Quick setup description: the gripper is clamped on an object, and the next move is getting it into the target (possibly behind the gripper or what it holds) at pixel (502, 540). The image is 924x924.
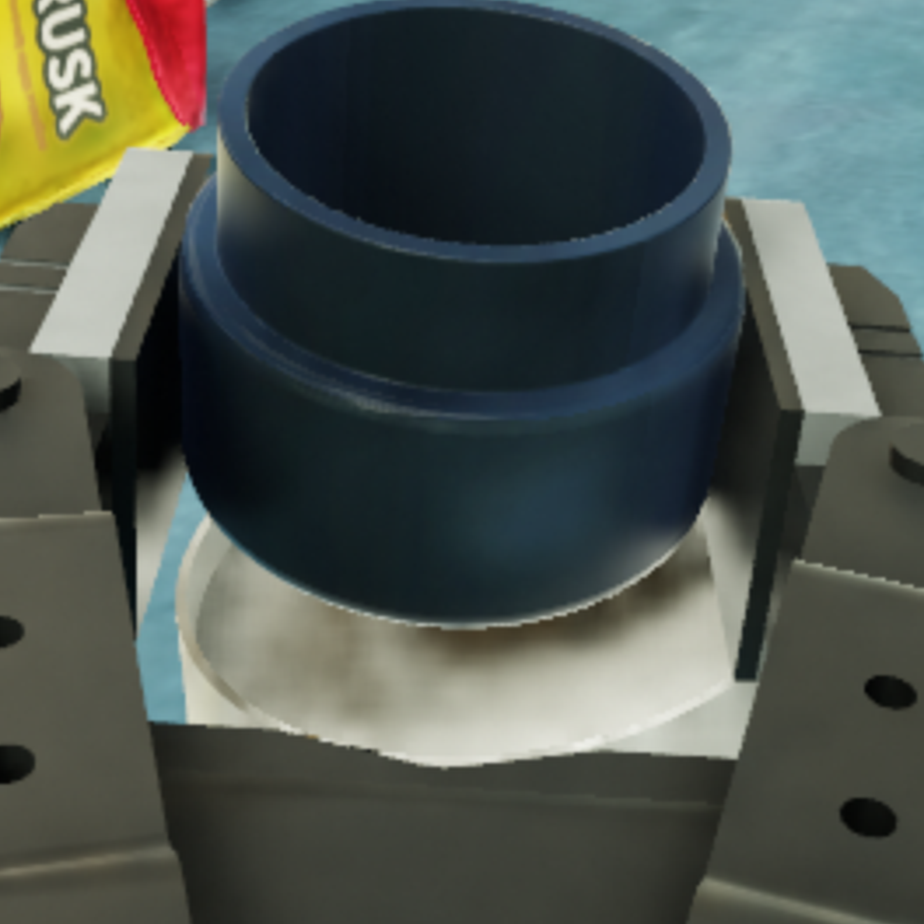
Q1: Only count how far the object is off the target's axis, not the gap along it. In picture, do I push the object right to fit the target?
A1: Yes
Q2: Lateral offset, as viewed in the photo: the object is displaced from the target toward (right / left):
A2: Left
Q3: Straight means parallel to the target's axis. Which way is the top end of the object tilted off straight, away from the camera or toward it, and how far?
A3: Toward the camera, 9 degrees
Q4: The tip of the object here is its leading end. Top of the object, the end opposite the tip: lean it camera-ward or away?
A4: Away
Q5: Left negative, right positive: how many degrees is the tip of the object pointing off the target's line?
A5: -10°
